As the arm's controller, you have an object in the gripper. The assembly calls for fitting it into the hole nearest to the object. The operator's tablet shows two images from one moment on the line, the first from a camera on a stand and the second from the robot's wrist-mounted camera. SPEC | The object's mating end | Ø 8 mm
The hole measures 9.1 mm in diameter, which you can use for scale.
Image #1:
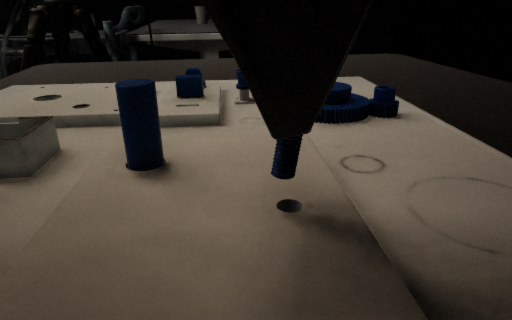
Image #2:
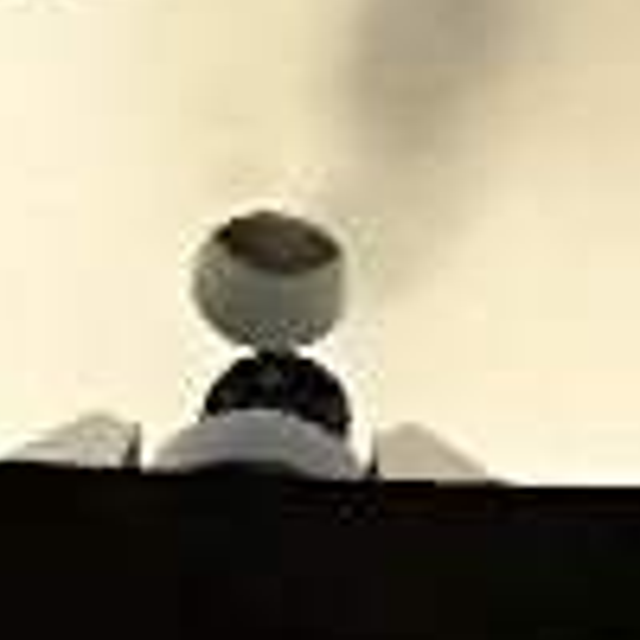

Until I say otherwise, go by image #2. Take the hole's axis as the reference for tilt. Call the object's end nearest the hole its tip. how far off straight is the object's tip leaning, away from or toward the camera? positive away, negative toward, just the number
+9°
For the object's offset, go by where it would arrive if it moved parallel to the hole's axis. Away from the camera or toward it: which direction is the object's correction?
Toward the camera.
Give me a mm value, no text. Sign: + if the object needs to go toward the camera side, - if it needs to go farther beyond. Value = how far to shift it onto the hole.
2.2
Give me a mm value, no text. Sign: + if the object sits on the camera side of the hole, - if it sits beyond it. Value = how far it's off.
-2.2
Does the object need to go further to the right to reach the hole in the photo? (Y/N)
N
